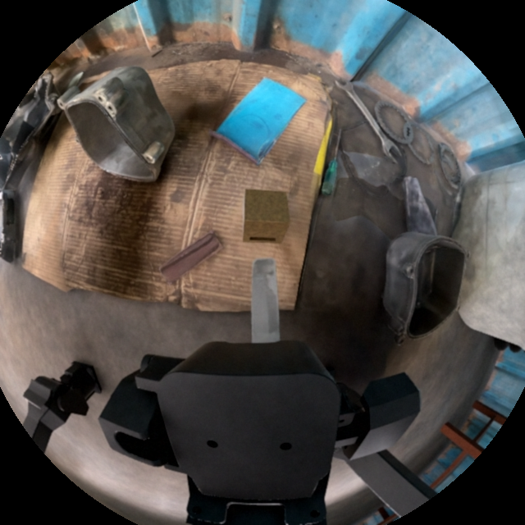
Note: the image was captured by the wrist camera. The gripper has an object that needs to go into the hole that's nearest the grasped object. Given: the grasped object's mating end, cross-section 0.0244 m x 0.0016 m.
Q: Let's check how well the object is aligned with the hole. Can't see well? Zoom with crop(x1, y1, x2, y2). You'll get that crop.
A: crop(210, 190, 390, 370)
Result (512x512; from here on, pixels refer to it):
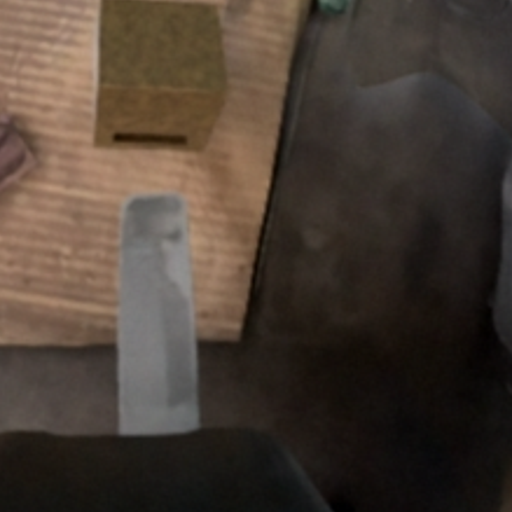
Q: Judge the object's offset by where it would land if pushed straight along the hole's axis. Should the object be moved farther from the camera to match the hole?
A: Yes
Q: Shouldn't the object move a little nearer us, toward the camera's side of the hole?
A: No
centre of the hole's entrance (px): [151, 138]
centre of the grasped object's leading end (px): [154, 193]
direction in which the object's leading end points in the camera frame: [-0.02, -0.94, 0.33]
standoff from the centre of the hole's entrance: 28 mm
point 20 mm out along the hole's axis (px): [153, 185]
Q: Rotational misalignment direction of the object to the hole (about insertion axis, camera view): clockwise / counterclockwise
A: counterclockwise
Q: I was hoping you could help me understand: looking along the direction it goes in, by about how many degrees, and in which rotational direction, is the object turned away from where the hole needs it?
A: 13° counterclockwise
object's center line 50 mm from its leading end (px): [158, 336]
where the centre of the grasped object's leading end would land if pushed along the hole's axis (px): [151, 125]
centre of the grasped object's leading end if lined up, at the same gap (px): [153, 204]
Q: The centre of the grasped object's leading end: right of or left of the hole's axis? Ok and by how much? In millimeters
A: 0 mm
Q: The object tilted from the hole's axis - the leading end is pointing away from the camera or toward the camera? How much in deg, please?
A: toward, 4 degrees
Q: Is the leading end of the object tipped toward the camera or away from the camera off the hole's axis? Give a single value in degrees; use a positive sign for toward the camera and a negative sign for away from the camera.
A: +4
